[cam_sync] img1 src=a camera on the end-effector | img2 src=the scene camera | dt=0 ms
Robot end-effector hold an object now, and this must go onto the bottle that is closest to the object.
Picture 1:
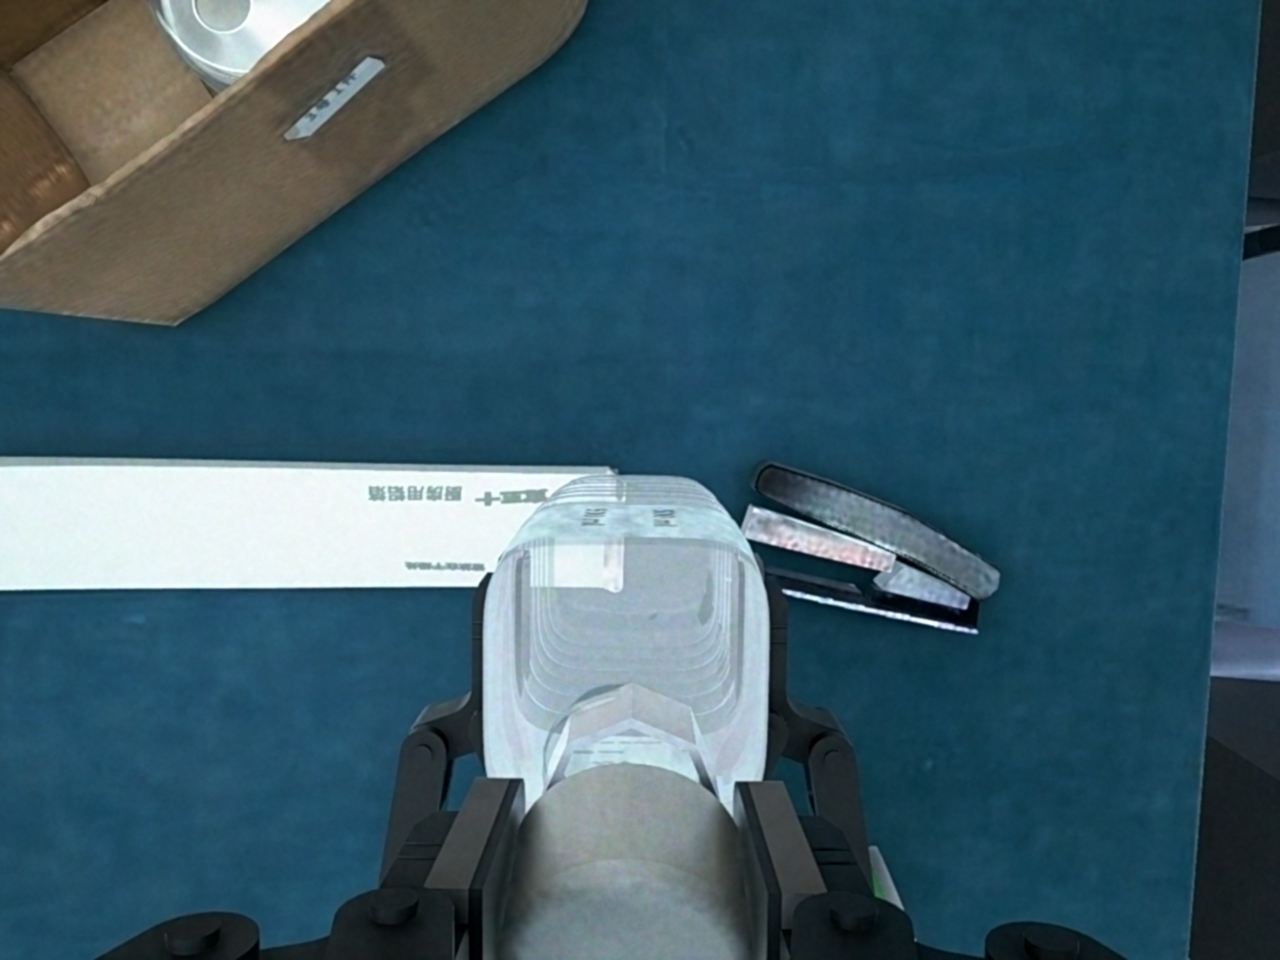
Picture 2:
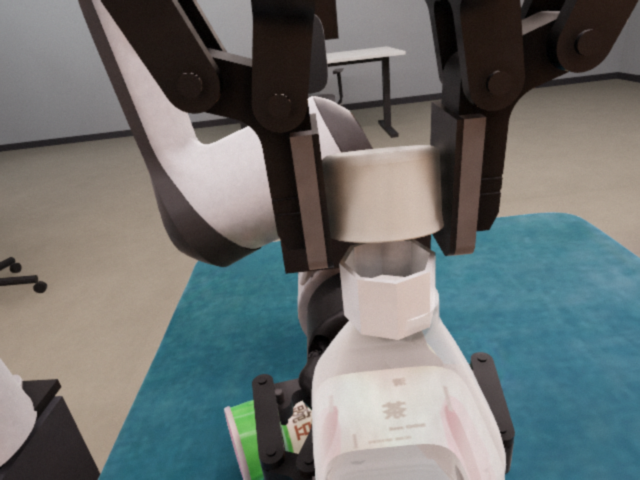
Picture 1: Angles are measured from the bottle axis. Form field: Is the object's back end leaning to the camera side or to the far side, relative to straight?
The back end leans 13° to the far side.
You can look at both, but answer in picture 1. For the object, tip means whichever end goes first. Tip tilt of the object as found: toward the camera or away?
As found, the tip is tilted 13° toward the camera.
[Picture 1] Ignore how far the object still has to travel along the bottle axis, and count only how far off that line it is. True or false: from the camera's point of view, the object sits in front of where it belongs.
False
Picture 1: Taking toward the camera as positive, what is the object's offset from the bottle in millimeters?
-5 mm
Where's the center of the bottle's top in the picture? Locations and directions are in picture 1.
(630, 807)
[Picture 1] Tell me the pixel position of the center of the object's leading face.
(628, 860)
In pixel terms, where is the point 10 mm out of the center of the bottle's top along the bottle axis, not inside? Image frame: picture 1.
(629, 837)
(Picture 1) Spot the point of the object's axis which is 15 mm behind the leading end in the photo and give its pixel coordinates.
(626, 940)
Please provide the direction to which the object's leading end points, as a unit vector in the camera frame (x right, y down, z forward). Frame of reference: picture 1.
[0.01, -0.33, 0.94]
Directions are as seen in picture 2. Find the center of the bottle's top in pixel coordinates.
(387, 257)
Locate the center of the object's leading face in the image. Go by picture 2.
(383, 228)
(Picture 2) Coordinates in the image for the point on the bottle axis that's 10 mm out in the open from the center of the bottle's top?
(386, 224)
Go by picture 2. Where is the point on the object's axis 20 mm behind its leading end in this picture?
(378, 155)
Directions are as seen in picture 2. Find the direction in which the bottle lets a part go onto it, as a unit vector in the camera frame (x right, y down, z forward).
[0.10, 0.89, 0.45]
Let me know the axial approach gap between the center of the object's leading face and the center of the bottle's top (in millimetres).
7 mm
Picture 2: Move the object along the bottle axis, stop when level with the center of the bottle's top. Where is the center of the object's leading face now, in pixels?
(384, 249)
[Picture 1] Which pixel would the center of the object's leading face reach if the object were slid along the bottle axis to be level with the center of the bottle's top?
(629, 840)
